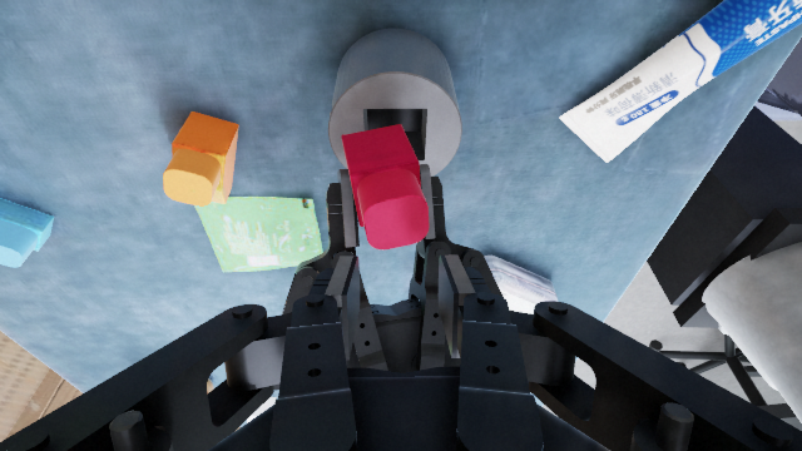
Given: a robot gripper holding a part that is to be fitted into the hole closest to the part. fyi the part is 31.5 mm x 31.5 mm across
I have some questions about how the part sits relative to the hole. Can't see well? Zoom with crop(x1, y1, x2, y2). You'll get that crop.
crop(250, 20, 500, 270)
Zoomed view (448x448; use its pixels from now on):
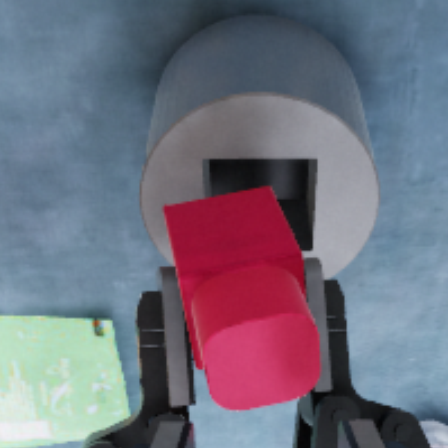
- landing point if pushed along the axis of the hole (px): (225, 206)
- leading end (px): (224, 242)

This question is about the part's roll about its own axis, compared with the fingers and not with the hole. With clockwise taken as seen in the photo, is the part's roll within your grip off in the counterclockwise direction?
Yes

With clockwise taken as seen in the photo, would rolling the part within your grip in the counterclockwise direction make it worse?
Yes

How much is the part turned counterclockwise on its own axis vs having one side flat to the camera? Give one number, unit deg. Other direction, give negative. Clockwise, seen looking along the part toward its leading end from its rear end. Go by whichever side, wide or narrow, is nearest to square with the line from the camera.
-9
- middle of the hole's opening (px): (260, 207)
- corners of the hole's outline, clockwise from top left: (201, 159), (317, 158), (312, 251), (208, 252)

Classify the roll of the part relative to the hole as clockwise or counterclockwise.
counterclockwise

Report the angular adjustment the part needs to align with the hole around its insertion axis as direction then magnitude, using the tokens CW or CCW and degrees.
CW 4
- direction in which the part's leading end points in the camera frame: [-0.21, -0.63, 0.74]
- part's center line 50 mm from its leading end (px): (257, 345)

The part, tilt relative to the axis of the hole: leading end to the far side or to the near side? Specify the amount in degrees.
far side, 6°
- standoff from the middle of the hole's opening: 18.7 mm
